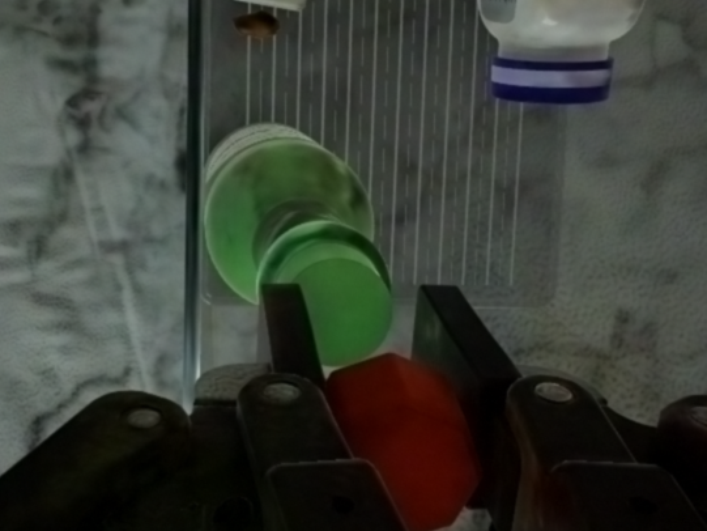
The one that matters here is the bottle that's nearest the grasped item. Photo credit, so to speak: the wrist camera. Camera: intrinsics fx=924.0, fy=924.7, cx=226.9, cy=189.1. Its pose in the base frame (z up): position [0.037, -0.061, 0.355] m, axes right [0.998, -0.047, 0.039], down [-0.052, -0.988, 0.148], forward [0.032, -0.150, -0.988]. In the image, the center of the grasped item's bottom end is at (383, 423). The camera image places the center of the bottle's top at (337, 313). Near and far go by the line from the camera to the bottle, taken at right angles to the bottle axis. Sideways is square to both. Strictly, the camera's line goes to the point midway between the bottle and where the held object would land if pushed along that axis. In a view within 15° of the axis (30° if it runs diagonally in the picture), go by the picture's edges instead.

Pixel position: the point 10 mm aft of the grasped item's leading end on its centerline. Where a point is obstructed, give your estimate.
(397, 462)

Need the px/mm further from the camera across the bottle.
5.0

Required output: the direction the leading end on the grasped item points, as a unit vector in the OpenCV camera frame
[-0.03, -0.33, 0.94]

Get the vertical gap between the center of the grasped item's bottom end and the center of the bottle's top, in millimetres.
37 mm

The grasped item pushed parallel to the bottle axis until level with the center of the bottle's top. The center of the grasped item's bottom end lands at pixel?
(344, 347)

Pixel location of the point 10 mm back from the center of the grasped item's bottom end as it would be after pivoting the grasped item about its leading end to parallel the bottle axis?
(397, 451)

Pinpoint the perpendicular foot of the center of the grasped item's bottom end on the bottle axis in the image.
(374, 380)

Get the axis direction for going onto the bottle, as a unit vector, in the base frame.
[0.00, 0.00, -1.00]

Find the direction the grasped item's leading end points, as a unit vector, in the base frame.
[0.01, 0.18, -0.98]

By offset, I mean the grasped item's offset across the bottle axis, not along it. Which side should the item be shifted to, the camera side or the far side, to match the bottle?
The camera side, 7 mm.

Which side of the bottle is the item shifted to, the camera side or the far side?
The far side, 7 mm.

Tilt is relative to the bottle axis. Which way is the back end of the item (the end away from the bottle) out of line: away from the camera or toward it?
Away from the camera

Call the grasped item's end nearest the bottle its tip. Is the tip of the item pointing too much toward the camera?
Yes

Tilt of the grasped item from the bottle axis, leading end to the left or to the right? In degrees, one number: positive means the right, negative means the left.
5

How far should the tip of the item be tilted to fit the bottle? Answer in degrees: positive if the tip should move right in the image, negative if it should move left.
-5°

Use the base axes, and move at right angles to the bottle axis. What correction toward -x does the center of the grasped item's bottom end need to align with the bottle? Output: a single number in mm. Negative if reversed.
1
